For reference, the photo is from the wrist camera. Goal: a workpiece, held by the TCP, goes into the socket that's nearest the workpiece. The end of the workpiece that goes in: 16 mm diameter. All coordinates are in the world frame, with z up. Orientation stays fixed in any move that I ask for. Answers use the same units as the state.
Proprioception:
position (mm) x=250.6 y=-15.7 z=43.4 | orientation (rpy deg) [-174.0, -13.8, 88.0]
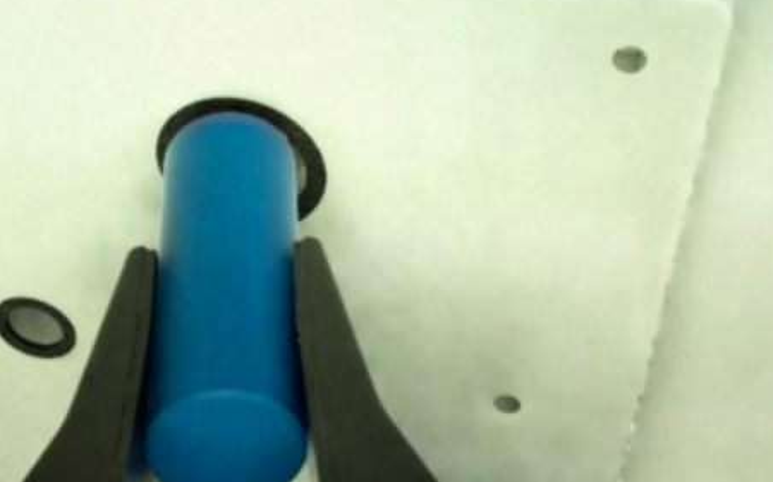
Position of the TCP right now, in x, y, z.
x=250.6 y=-15.7 z=43.4

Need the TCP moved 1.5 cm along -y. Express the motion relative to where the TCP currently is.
x=0.0 y=-15.0 z=0.0

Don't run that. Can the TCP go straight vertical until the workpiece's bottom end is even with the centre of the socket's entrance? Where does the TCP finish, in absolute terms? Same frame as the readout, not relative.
x=250.6 y=-15.7 z=36.7

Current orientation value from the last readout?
[-174.0, -13.8, 88.0]
